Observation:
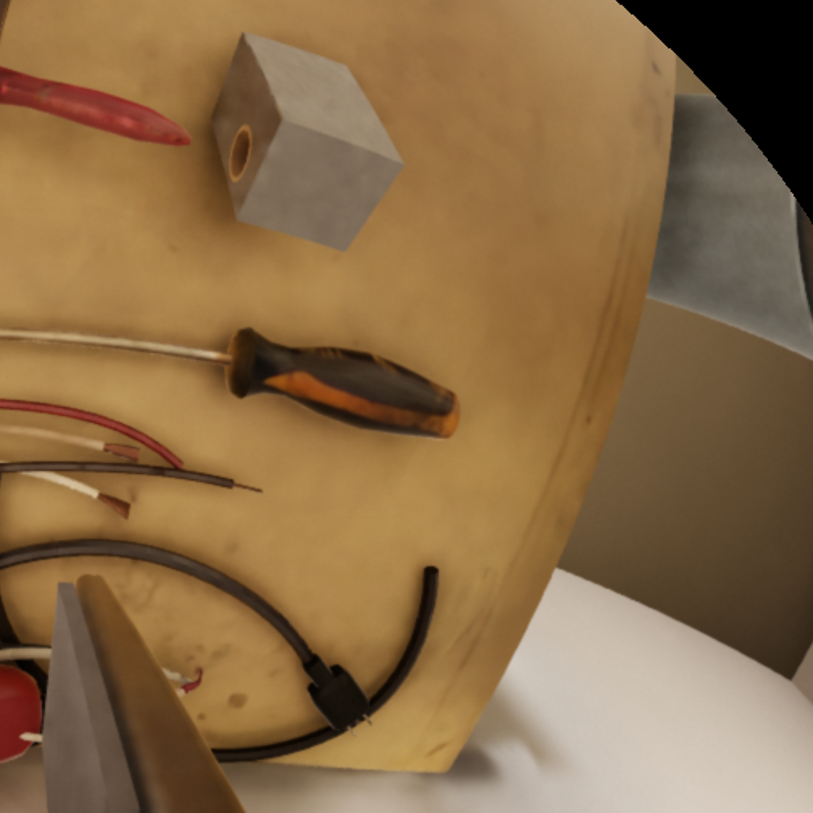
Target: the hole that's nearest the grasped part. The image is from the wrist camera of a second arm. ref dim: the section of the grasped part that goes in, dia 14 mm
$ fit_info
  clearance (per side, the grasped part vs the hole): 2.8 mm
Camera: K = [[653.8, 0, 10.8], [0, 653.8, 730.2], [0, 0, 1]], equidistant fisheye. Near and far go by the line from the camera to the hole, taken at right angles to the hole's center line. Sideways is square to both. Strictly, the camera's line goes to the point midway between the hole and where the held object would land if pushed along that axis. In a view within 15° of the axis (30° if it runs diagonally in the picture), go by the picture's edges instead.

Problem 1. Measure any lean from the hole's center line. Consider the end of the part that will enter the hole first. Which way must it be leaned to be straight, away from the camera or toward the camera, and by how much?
Toward the camera, 4°

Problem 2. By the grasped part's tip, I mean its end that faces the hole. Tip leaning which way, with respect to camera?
Away from the camera.

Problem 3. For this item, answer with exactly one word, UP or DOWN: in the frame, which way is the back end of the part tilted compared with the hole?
UP

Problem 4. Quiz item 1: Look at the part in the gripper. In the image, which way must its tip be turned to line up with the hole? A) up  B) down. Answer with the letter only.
A

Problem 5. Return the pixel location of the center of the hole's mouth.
(239, 153)

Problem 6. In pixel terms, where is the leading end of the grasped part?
(189, 140)

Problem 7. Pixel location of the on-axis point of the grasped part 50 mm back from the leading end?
(48, 96)

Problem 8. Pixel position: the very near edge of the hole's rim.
(247, 155)

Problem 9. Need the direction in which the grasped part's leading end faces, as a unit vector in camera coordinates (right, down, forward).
[0.97, 0.11, 0.22]

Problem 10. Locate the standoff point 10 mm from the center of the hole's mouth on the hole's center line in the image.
(212, 146)

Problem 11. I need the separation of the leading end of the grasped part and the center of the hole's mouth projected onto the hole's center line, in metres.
0.018 m

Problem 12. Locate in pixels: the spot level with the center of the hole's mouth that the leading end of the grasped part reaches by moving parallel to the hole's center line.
(239, 153)

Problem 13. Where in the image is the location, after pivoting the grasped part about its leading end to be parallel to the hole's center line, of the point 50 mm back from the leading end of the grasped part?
(43, 117)

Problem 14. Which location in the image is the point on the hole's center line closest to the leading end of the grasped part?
(189, 141)
